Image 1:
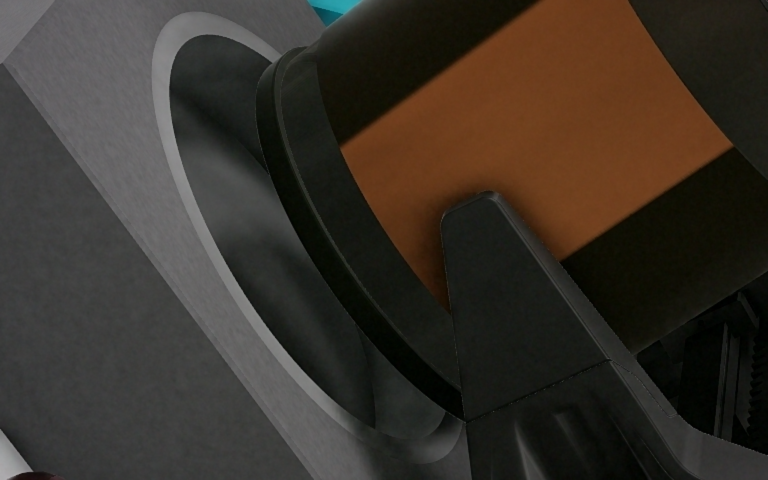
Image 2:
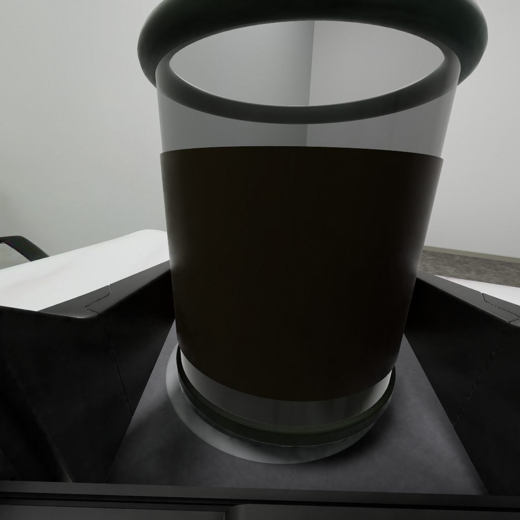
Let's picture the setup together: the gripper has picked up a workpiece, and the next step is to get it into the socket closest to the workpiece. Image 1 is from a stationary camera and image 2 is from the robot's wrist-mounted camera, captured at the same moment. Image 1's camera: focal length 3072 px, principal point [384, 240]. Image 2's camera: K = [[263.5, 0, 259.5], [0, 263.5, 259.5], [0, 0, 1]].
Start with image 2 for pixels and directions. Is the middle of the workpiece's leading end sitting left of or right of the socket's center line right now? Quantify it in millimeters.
right, 3.6 mm
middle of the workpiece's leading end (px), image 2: [282, 350]
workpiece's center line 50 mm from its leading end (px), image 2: [289, 231]
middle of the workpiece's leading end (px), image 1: [400, 245]
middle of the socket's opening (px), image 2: [273, 354]
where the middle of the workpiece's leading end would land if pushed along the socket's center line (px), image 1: [352, 274]
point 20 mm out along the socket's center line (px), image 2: [275, 317]
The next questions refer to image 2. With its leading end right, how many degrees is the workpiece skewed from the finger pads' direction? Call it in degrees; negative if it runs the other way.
-1
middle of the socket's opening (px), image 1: [314, 234]
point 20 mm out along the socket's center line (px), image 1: [400, 181]
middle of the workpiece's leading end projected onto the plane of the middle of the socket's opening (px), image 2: [281, 372]
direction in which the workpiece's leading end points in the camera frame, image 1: [-0.77, 0.54, 0.36]
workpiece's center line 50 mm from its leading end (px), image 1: [611, 98]
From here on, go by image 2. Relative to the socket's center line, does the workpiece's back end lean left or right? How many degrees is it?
0°
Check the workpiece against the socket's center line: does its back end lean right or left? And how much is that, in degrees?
0°
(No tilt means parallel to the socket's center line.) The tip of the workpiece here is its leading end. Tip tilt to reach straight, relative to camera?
4° away from the camera.
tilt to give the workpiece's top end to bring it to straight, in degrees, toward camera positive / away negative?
+4°
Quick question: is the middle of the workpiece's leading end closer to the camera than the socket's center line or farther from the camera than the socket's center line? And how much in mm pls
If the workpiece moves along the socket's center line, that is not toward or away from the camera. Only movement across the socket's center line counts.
closer, 11.1 mm
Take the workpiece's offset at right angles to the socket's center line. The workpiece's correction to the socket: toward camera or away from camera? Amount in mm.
Away from camera, 11.1 mm.
